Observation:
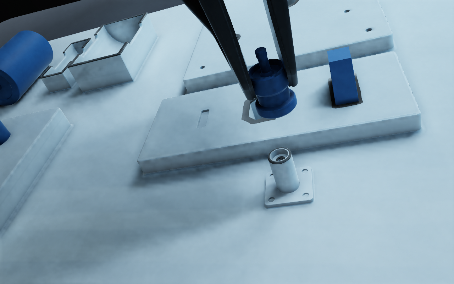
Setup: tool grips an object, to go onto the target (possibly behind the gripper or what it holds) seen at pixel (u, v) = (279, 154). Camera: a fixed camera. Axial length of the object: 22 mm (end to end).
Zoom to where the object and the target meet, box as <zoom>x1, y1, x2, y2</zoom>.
<zoom>220, 50, 390, 220</zoom>
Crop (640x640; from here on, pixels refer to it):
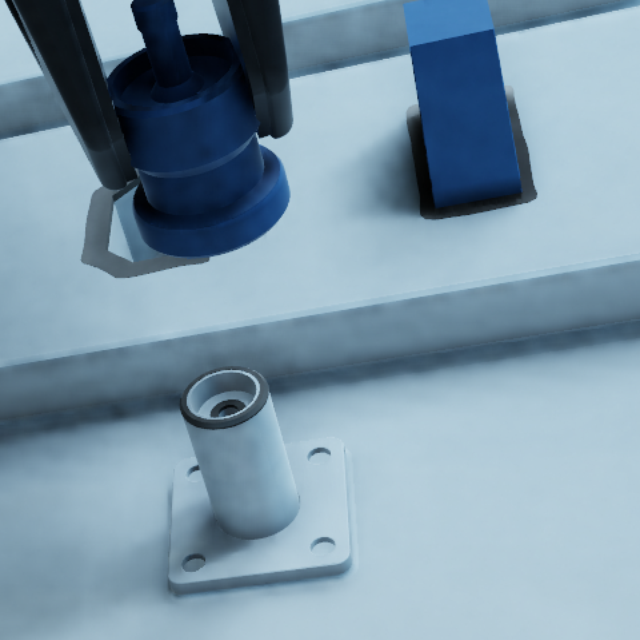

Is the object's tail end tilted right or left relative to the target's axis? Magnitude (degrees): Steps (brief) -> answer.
Bottom at (214, 213)
20 mm back along its center line: (155, 14)
If it were straight, that would be at (158, 13)
The difference has a component of 3.6 px left
At about 12.47 px/mm, that's 3.6 / 12.47 = 0.3 mm
Its tail end leans asin(0.3 / 20) = 1° that way, so its bottom points right
Answer: left, 1 degree

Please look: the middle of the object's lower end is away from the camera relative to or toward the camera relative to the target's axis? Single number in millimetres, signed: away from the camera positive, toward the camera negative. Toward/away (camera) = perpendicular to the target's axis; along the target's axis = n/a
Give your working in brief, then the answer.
Bottom at (214, 213), target at (222, 394)
Gap along the axis ≈ 16.4 mm
Pushed straight on, it lands at (254, 353)
Its miss has a component of 29.9 px away from the camera
Scale that way ≈ 6.73 px/mm
Offset = 29.9 / 6.73 = 4.4 mm
Answer: +4.4

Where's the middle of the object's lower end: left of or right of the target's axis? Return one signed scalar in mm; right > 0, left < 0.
+3.8

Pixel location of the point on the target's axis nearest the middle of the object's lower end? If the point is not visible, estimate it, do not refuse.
(180, 253)
